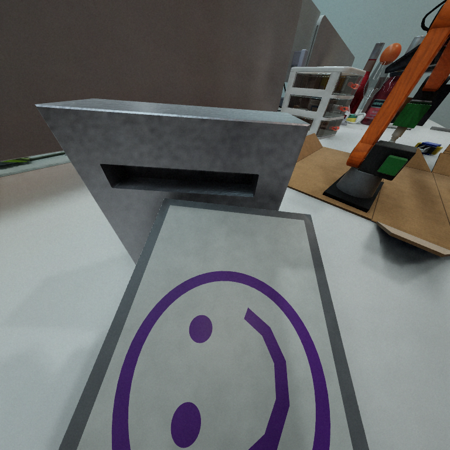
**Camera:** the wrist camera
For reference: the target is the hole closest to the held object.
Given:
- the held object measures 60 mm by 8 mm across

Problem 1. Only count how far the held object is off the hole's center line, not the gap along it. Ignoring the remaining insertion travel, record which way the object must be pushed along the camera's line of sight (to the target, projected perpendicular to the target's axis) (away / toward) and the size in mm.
Toward, 4.7 mm

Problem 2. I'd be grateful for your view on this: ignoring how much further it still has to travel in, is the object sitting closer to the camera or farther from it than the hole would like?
farther

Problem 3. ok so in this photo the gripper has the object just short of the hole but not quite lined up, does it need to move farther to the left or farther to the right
farther to the left

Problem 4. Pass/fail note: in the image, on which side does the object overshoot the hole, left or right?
Right

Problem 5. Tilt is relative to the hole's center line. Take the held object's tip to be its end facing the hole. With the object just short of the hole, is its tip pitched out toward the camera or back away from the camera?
Out toward the camera

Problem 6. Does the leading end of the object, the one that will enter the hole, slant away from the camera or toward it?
toward

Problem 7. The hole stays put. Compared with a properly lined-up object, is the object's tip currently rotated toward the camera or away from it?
The tip is rotated 15° toward the camera.
